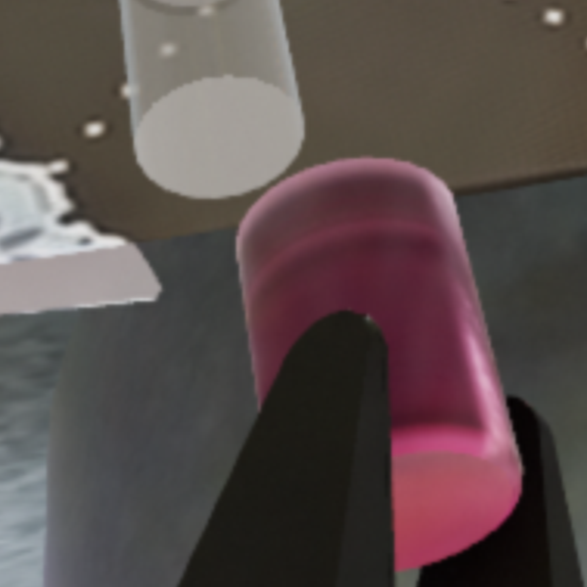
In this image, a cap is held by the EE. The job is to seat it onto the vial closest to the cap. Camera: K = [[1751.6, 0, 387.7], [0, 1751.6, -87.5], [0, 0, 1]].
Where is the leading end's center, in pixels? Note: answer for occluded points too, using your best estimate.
[346, 231]

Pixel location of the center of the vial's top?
[219, 138]

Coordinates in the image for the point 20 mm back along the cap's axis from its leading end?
[394, 466]

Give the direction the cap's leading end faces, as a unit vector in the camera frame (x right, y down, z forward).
[-0.18, -0.66, 0.73]

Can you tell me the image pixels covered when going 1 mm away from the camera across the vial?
9.6

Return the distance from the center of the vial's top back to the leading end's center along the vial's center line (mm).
3.2 mm

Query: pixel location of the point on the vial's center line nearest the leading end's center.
[224, 170]

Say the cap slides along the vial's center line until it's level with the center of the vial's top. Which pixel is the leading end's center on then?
[340, 199]

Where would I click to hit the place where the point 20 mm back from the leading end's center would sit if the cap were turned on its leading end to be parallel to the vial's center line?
[396, 454]

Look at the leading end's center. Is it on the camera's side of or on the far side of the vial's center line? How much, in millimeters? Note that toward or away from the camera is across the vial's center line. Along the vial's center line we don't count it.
far side, 9.1 mm

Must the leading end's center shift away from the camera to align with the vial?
no

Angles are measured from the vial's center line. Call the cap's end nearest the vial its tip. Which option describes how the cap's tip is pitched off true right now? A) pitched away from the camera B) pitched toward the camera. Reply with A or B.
B

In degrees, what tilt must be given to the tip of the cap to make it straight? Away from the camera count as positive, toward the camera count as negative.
+4°

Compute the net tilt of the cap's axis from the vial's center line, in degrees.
4°

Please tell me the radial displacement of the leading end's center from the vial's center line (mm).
12.1 mm
